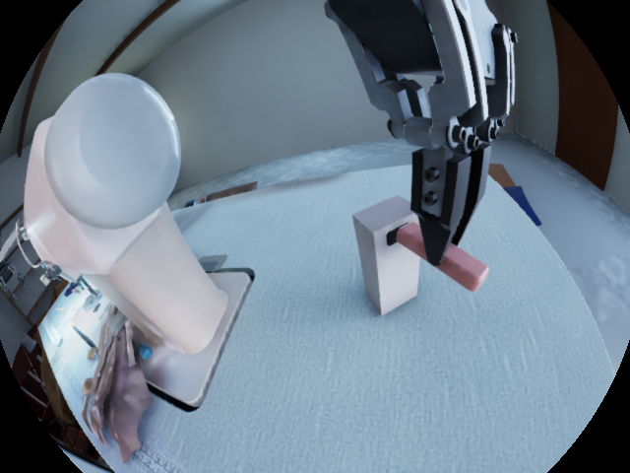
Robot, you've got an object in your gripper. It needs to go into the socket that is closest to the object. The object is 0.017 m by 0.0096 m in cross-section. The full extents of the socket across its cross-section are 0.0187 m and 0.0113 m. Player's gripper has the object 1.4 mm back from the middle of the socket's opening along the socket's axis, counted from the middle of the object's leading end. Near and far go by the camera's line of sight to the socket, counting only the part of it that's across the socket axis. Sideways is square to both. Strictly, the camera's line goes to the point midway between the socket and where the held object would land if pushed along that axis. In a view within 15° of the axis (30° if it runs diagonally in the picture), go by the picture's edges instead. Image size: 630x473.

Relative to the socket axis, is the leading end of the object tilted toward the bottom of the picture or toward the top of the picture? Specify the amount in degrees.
6 deg down

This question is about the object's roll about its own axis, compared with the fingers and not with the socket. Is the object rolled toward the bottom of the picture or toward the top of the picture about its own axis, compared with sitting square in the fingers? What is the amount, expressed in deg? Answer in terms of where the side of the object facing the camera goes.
7 deg up

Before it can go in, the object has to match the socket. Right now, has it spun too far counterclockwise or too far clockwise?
clockwise

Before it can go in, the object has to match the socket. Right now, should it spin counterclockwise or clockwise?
counterclockwise

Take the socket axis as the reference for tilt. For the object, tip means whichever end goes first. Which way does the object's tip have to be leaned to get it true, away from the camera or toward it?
Away

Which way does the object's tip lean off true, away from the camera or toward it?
Toward
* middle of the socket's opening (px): (398, 234)
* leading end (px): (403, 230)
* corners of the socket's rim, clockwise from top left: (385, 233), (409, 221), (409, 235), (387, 247)
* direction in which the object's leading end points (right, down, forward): [-0.52, -0.46, 0.72]
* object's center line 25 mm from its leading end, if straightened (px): (430, 251)
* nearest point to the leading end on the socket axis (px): (400, 235)
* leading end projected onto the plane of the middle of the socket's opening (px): (402, 229)
